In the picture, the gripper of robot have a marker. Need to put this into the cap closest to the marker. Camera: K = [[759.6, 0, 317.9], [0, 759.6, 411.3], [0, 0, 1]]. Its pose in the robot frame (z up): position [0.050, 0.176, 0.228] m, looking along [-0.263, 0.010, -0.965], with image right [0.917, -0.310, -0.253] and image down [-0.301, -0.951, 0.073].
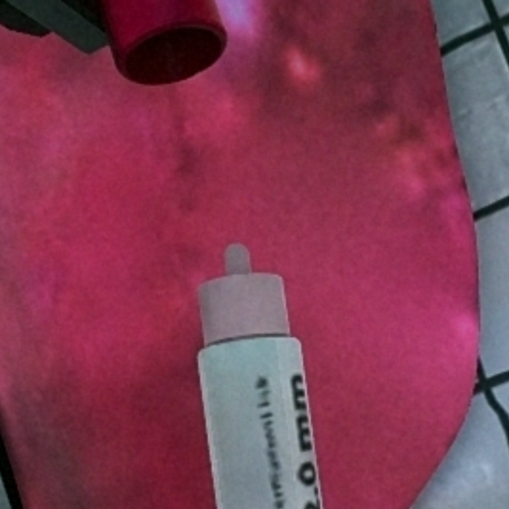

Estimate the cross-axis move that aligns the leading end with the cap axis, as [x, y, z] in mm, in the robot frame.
[1.3, 0.0, 4.3]

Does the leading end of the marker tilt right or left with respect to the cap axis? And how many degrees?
Right, 10°

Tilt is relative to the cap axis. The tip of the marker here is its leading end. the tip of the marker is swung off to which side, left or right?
right

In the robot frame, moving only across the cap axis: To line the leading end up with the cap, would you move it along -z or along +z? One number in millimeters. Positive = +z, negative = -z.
4.3

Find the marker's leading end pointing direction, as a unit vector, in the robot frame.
[0.16, 0.98, -0.08]

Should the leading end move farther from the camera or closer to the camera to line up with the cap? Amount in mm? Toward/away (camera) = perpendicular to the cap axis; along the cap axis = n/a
Closer, 4.5 mm

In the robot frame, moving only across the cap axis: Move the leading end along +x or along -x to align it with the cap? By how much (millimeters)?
+x, 1.3 mm

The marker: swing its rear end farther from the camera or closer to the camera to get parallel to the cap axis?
Farther

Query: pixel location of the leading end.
[235, 243]

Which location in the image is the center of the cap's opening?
[173, 56]

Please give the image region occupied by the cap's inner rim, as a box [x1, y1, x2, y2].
[125, 27, 220, 82]

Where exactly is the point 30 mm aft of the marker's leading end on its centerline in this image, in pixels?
[262, 446]

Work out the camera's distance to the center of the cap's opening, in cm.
12.0 cm

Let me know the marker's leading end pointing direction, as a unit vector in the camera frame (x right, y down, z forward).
[-0.14, -0.99, 0.04]

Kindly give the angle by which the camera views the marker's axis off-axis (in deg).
74°

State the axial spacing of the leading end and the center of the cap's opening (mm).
26.7 mm

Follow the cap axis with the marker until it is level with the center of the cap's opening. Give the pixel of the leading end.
[178, 71]
